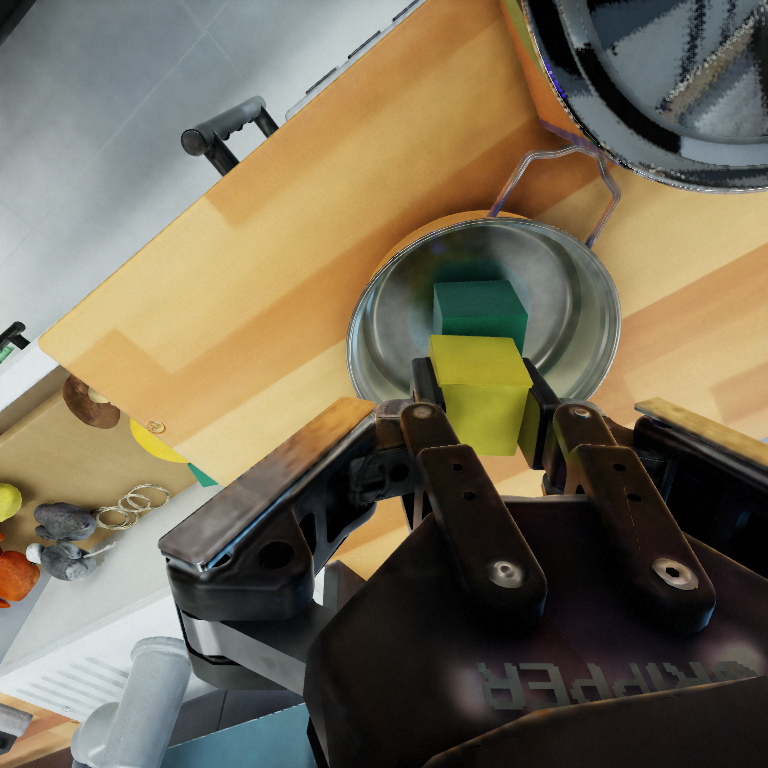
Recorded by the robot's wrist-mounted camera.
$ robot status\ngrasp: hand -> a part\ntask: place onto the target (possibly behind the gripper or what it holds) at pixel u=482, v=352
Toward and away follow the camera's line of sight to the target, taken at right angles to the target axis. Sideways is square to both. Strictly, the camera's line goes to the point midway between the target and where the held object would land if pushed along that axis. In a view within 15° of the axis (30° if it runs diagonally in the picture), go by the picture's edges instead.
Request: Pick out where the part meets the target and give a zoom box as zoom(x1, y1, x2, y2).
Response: zoom(300, 260, 550, 510)
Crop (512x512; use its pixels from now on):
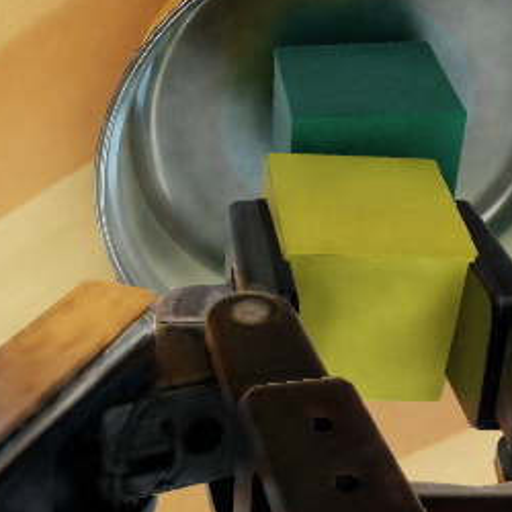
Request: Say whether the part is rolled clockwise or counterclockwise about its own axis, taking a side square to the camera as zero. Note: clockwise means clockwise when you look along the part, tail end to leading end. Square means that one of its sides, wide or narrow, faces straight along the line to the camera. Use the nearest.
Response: clockwise
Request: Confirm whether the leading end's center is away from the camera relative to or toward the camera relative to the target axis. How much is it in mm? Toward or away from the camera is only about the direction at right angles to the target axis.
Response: away, 3 mm
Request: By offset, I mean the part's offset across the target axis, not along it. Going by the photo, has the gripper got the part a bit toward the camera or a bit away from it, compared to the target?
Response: A bit away from the camera, 3 mm.
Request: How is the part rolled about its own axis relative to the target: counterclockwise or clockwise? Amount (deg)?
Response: clockwise, 6°
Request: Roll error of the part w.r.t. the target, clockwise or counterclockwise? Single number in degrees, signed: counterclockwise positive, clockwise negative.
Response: -6
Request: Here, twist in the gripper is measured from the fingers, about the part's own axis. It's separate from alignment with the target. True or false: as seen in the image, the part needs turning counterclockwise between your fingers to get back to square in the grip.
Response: True
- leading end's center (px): (337, 225)
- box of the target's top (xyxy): [286, 110, 469, 260]
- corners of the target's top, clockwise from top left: (291, 118), (469, 110), (447, 253), (286, 260)
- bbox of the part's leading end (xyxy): [247, 150, 435, 292]
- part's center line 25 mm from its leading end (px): (362, 314)
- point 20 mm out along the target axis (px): (395, 255)
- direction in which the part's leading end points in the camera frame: [-0.02, -0.59, 0.81]
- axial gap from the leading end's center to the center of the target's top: 4 mm
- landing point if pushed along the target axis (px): (334, 213)
